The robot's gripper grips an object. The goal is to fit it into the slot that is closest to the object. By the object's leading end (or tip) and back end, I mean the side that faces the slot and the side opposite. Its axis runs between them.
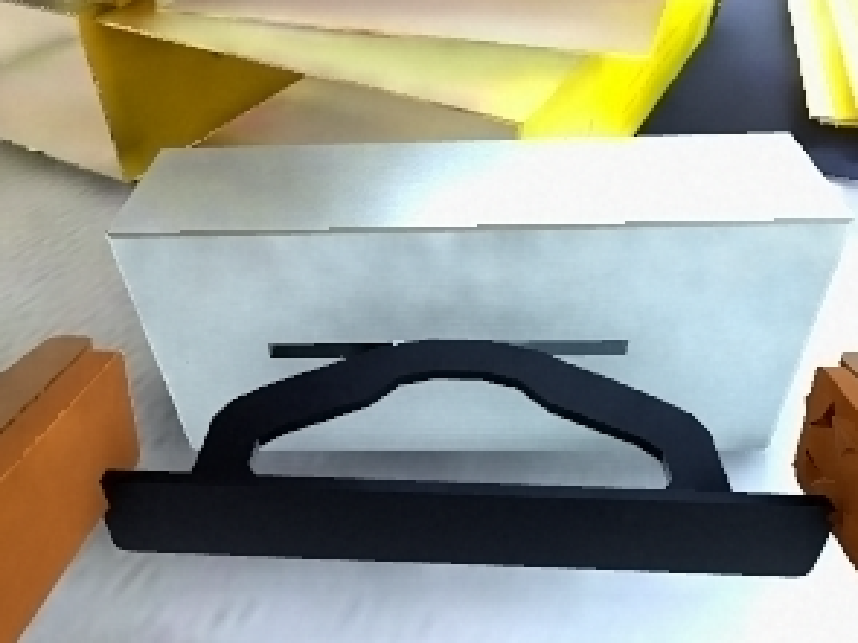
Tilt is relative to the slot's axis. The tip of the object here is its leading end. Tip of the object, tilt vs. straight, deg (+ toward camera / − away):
-5°
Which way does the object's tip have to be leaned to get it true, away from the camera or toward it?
Toward
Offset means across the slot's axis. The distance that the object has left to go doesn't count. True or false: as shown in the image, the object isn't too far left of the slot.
True
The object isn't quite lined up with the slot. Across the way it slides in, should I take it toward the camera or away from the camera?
away
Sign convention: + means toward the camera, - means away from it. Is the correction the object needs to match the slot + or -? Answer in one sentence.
The correction is -.
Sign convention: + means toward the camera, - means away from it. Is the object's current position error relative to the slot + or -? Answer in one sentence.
The error is +.
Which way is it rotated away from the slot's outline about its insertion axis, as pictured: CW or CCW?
CW
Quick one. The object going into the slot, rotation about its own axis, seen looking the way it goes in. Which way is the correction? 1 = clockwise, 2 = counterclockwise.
2
